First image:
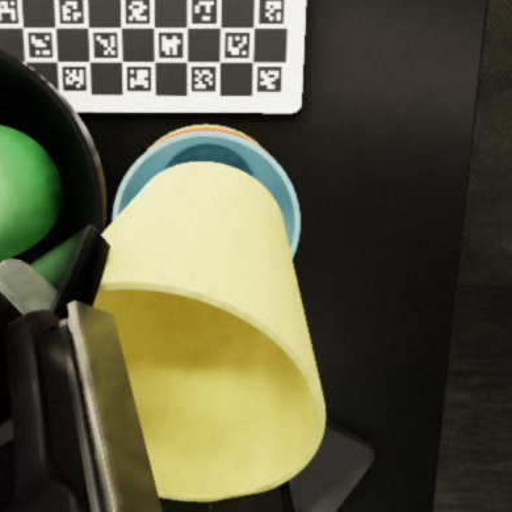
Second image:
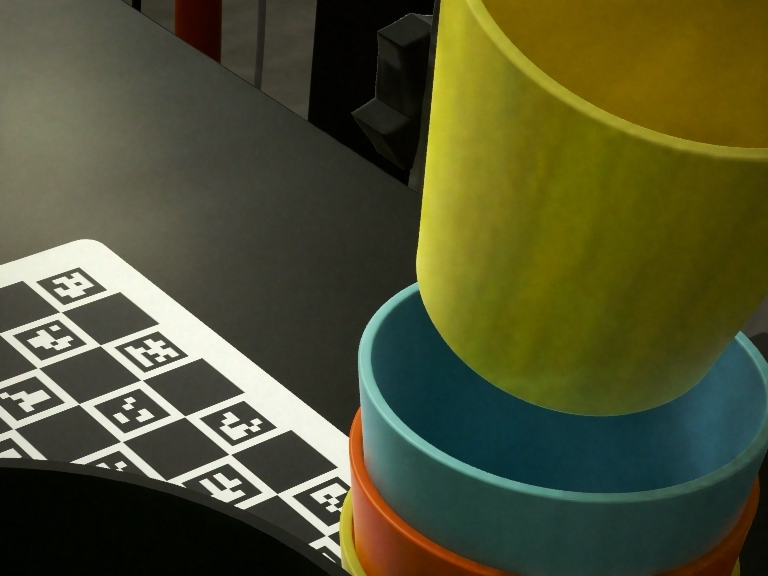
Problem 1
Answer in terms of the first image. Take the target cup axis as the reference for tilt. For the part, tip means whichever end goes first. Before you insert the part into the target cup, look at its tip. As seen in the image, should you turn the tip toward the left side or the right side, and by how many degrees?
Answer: The left side, 8 degrees

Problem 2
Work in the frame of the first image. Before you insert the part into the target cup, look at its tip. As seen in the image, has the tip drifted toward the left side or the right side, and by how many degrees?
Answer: The right side, 8 degrees

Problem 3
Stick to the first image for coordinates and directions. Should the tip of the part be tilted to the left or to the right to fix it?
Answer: The tip should be tilted to the left.

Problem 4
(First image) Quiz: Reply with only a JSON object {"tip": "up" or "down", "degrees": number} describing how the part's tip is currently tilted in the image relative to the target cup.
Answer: {"tip": "up", "degrees": 18}

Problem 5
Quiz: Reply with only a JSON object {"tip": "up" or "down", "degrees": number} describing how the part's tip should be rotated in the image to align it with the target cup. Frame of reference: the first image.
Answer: {"tip": "down", "degrees": 18}

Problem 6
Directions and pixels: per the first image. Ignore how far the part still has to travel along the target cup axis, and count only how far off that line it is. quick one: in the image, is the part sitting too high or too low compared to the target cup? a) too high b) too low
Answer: a

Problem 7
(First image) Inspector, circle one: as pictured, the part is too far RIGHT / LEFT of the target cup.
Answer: Right

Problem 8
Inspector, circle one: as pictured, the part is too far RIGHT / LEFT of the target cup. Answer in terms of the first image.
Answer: Right
